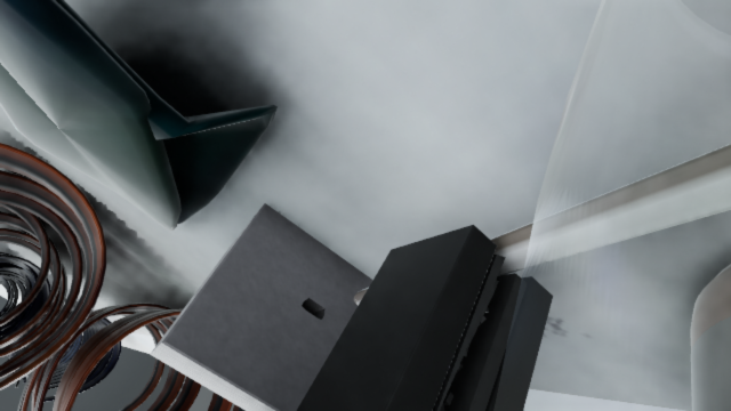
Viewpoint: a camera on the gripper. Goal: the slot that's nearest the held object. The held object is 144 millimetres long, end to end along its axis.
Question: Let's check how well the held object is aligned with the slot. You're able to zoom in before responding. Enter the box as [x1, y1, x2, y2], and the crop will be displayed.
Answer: [280, 250, 400, 370]
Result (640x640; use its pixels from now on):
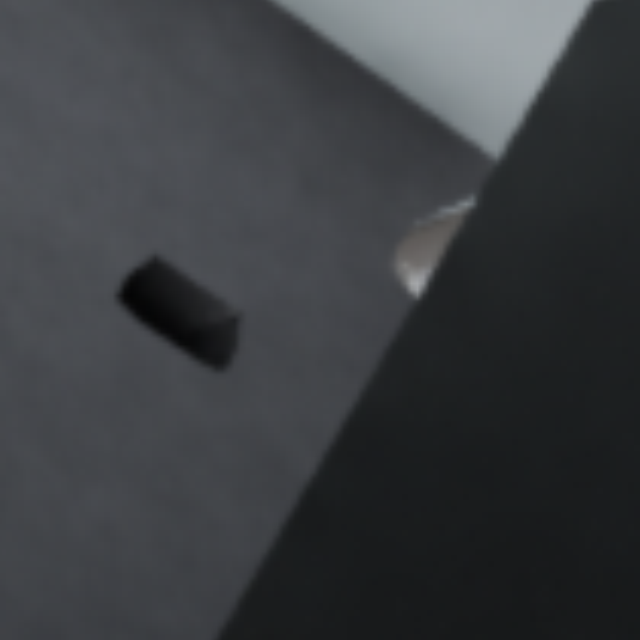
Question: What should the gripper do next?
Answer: Swing the held object's tail end 6° toward the viewer, pivoting on its leading end. Shift the held object 3.4 mm toward the top of the picture. Then guide it straight in.
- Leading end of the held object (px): [435, 279]
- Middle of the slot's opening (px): [183, 312]
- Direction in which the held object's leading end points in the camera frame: [-0.55, 0.36, 0.75]
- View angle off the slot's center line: 23°
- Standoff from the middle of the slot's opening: 34.7 mm
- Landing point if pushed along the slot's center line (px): [197, 362]
